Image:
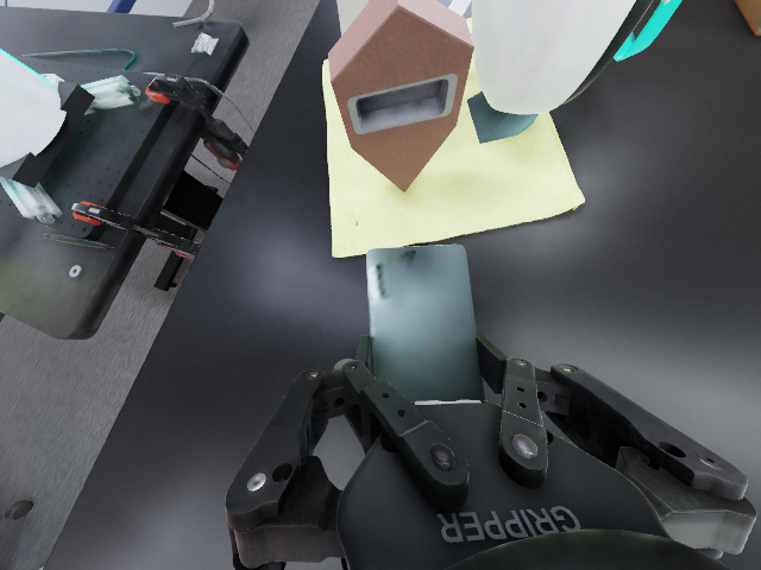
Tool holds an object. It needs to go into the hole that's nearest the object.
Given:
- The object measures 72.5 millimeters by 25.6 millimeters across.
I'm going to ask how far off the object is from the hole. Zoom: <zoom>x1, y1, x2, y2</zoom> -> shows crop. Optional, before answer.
<zoom>210, 10, 680, 480</zoom>
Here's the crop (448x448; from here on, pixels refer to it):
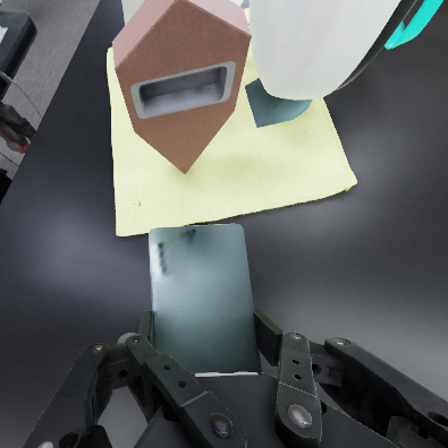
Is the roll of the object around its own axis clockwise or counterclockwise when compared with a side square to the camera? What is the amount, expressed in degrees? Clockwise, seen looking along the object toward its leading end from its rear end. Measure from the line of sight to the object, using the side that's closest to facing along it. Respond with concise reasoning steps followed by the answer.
Across its leading end, its midline runs from (151, 231) to (235, 227)
Square to the camera, that would run from (152, 233) to (237, 224)
So it's rolled about 11° clockwise
Answer: clockwise, 11°
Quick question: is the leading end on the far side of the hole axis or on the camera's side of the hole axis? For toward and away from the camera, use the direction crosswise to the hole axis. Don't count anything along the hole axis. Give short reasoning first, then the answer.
Leading end at (193, 229), hole at (182, 93)
Gap along the axis ≈ 126.0 mm
Pushed straight in, it lands at (172, 105)
Its miss has a component of 8.7 px away from the camera
Scale that way ≈ 1.03 px/mm
Offset = 8.7 / 1.03 = 8.4 mm
Answer: far side
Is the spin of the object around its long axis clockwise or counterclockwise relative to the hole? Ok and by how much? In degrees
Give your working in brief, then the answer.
Across its leading end, its midline runs from (151, 231) to (235, 227)
Matched to the hole, that would run from (152, 233) to (237, 225)
So it's rolled about 8° clockwise
Answer: clockwise, 8°
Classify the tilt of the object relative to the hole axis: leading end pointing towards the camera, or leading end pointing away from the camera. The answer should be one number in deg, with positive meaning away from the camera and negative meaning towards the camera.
-3
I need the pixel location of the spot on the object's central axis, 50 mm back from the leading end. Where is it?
(199, 291)
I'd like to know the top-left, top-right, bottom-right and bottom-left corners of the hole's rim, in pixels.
(137, 86), (228, 64), (222, 99), (144, 116)
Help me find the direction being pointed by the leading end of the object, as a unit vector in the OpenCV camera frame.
[-0.06, -0.98, 0.16]
